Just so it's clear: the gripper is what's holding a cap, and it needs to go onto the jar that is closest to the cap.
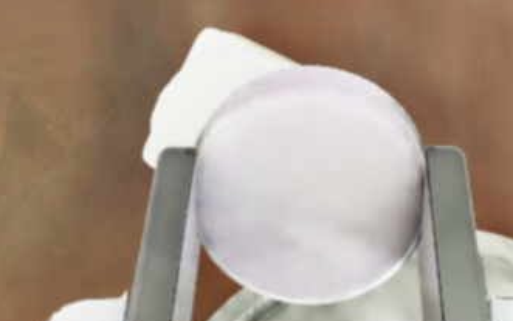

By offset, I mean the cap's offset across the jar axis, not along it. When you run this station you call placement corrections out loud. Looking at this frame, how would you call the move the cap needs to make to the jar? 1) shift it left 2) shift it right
1
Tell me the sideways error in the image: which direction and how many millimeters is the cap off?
Right, 19 mm
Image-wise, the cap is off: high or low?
Low
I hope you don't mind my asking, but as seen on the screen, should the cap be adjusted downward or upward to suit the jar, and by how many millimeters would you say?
Upward, 4 mm
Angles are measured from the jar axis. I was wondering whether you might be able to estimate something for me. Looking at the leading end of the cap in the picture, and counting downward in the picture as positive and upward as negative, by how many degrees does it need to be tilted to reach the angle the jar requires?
+16°
